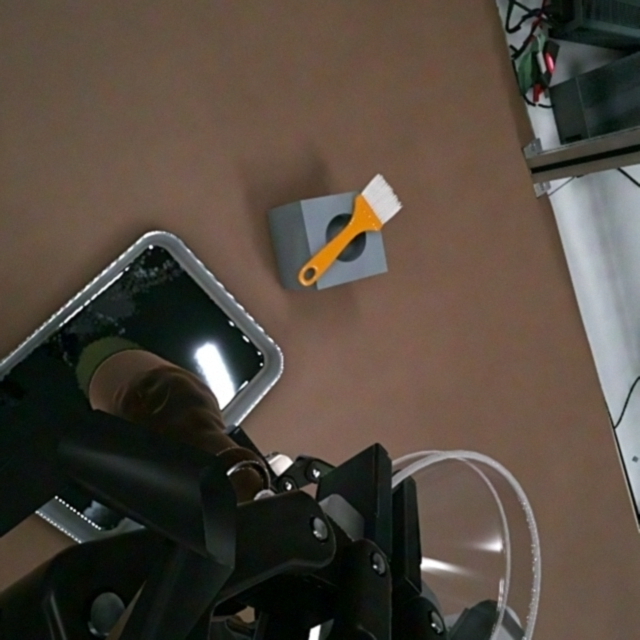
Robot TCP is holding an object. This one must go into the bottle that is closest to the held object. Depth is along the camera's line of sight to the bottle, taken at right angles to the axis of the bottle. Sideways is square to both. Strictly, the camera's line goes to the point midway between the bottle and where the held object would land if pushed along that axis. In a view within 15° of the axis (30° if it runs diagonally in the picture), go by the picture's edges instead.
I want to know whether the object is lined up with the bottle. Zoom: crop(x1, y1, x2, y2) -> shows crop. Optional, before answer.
crop(200, 430, 300, 530)
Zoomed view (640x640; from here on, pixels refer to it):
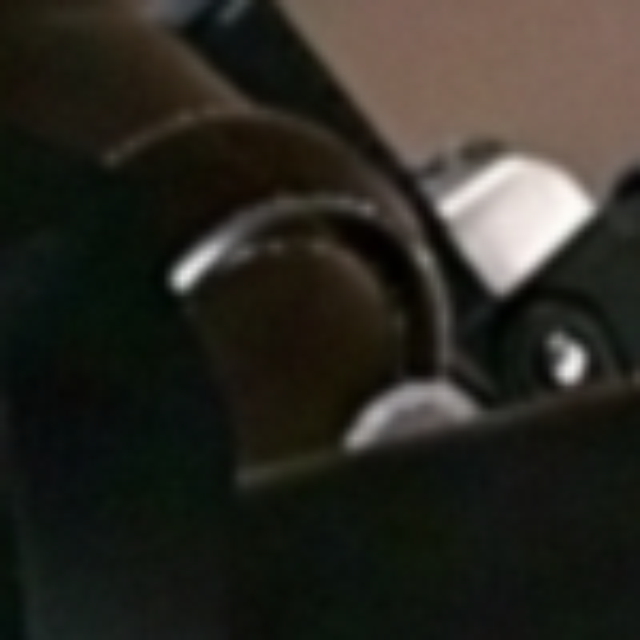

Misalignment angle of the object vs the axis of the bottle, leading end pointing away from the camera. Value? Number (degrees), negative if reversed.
-2

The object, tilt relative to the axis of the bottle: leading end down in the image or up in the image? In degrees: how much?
5 deg down

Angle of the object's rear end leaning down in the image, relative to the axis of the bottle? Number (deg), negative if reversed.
-5
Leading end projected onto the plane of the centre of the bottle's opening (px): [295, 363]
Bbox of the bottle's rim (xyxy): [165, 244, 404, 495]
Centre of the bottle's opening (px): [287, 369]
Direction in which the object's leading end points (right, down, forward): [-0.57, -0.03, 0.82]
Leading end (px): [409, 464]
